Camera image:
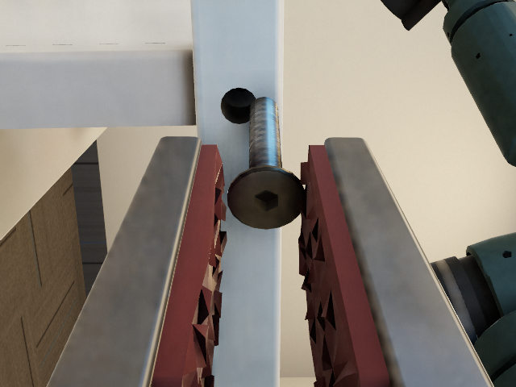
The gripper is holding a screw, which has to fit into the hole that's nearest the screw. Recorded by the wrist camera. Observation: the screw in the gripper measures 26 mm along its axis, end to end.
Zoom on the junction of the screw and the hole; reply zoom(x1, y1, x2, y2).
zoom(170, 40, 370, 240)
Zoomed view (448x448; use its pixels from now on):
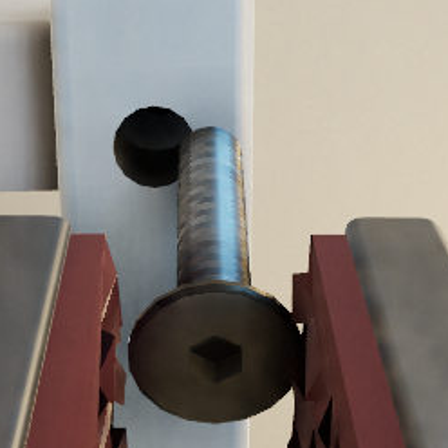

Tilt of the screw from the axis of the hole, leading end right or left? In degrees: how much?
1° right

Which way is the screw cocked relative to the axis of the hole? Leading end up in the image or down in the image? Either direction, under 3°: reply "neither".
up

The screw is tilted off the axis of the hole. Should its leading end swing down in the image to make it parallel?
yes

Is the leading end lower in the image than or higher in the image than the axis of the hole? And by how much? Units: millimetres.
0 mm

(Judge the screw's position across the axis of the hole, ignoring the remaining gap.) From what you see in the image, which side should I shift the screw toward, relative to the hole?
The left

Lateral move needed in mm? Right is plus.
-4 mm

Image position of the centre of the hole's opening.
(154, 147)

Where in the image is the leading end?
(210, 151)

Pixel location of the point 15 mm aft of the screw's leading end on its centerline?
(213, 259)

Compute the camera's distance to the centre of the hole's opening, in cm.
9.6 cm

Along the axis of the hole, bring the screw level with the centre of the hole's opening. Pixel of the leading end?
(209, 143)

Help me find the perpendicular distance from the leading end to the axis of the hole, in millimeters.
4

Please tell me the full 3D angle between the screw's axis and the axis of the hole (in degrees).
14
